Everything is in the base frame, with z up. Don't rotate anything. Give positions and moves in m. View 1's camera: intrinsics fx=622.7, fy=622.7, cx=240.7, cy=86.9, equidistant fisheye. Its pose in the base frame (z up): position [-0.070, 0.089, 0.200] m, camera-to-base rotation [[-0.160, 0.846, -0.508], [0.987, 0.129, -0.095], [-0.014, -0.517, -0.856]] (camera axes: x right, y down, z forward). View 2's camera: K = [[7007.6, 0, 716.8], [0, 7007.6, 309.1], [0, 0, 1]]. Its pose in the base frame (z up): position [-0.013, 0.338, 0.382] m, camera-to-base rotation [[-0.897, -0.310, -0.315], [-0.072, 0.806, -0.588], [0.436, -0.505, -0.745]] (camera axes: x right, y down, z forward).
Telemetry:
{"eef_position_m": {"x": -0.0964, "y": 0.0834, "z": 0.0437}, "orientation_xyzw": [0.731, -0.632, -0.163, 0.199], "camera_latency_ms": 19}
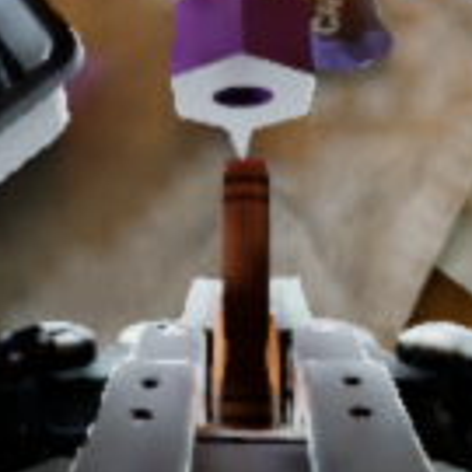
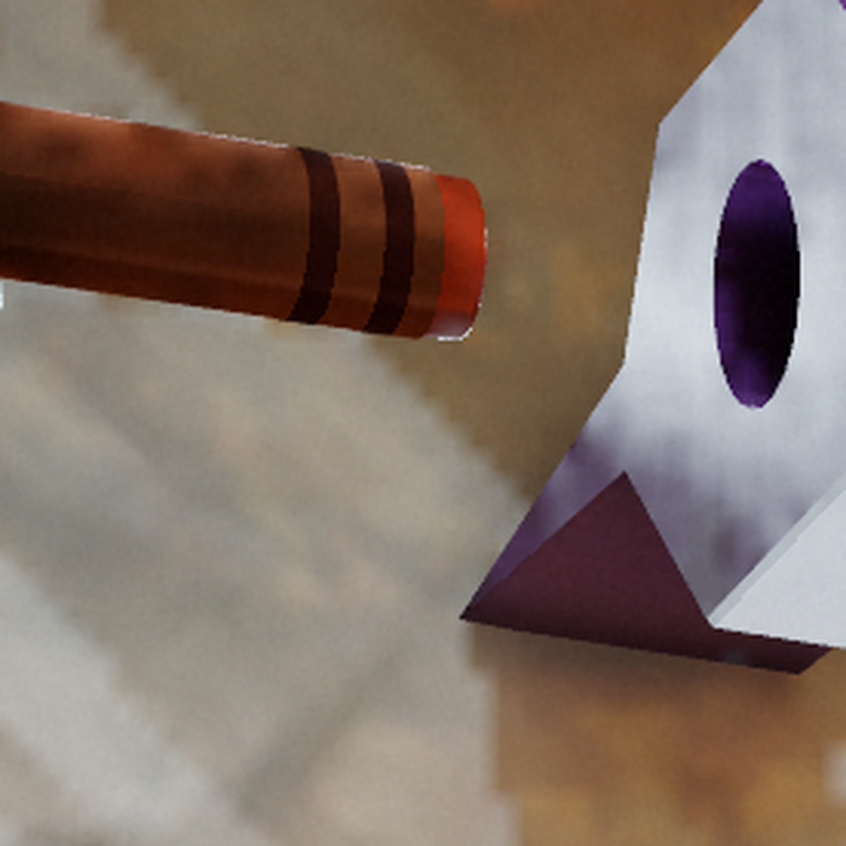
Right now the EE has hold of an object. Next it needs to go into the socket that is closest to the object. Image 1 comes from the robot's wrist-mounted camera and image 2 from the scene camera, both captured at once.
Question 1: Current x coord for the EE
-0.0964 m
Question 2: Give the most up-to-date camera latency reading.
19 ms
